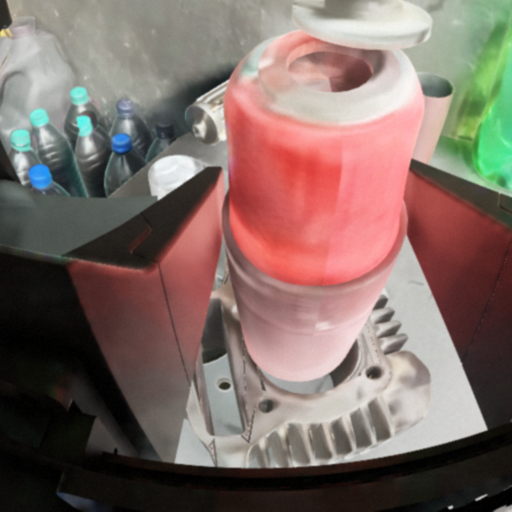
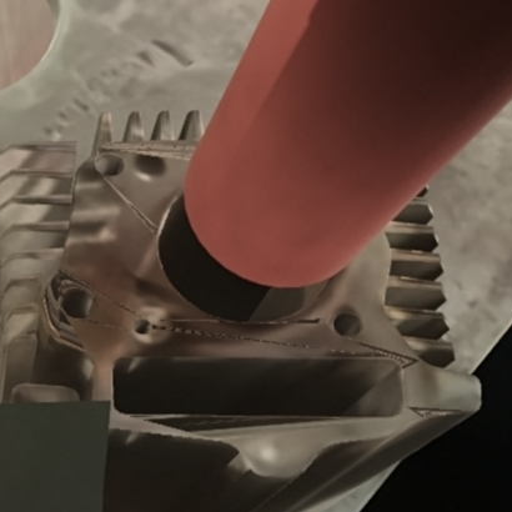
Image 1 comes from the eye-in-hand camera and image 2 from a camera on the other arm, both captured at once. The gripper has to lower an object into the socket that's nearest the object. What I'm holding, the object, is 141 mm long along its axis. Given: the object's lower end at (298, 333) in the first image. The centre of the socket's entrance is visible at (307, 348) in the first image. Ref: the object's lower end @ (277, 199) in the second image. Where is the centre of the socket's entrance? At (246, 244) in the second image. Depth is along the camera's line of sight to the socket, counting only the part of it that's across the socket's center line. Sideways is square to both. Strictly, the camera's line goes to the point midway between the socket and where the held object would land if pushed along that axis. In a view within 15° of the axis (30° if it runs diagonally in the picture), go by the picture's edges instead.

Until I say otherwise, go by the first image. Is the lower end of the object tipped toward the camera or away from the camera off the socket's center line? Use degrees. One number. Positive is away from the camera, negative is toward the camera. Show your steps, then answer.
Lower end at (298, 333)
50 mm back along its center line: (305, 287)
If it were straight, that would be at (311, 275)
The difference has a component of 12.3 px toward the camera
At about 2.39 px/mm, that's 12.3 / 2.39 = 5.1 mm
Its back end leans asin(5.1 / 50) = 6° that way, so its lower end points away from the camera
Answer: +6
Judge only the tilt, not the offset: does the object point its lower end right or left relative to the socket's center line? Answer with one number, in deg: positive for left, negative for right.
-1
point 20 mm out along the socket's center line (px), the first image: (312, 332)
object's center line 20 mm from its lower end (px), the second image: (338, 114)
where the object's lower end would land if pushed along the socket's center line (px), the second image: (241, 261)
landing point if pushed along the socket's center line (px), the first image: (294, 347)
